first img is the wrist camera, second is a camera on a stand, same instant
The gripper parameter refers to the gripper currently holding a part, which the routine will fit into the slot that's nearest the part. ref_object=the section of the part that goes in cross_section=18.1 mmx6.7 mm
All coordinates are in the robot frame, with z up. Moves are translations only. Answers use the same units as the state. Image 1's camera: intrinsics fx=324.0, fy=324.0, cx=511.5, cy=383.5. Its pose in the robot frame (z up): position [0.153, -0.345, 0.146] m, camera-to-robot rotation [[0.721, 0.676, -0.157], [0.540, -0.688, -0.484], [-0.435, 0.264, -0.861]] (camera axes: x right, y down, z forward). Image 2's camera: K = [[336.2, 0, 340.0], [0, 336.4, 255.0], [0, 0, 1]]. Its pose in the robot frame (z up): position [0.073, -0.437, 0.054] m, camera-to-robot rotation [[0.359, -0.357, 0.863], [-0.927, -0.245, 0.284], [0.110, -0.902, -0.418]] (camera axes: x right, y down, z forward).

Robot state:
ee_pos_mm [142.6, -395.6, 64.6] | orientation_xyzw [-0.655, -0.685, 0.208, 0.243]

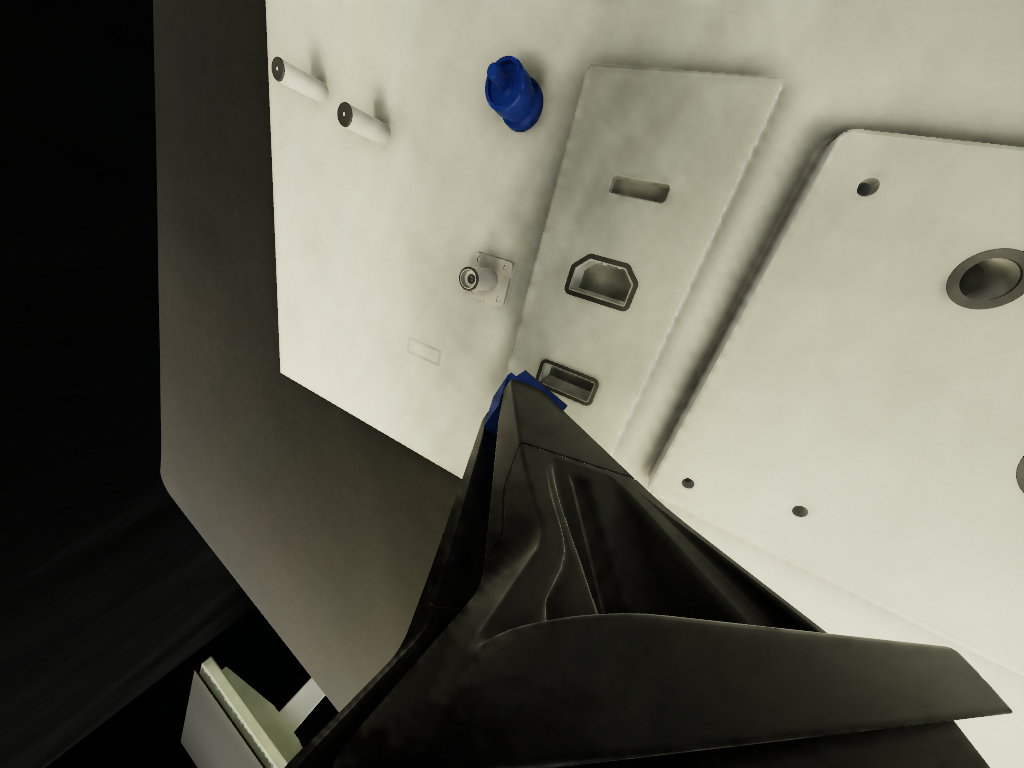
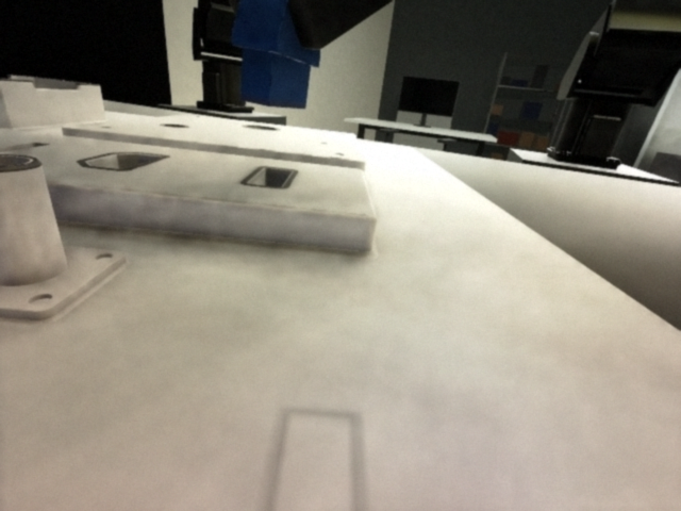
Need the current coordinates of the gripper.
[142.6, -395.6, 64.6]
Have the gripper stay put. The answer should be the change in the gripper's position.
[0.0, 0.0, 0.0]
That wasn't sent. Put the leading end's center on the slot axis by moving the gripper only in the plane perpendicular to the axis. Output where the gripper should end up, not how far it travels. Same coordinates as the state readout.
[145.3, -393.5, 64.6]
